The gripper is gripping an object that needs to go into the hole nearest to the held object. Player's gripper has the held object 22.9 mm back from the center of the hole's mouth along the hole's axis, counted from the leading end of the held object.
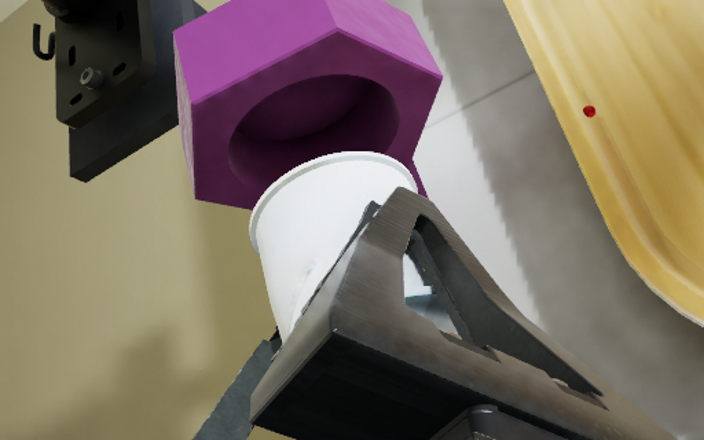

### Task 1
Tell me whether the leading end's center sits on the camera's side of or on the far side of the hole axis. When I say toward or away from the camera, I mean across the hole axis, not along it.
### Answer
far side

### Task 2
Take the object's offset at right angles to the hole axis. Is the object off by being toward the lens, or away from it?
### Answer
Away from the lens, 5 mm.

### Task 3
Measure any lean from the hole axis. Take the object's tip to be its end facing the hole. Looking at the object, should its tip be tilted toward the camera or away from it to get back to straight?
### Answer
toward

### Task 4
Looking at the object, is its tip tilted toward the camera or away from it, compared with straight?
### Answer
away
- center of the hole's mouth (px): (316, 141)
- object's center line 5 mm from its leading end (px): (339, 228)
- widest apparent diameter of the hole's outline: 178 px
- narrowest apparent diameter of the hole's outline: 111 px
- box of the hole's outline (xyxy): [228, 74, 399, 196]
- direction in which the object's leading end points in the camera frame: [-0.29, -0.73, 0.61]
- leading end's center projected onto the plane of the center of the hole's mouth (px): (312, 153)
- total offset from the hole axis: 5 mm
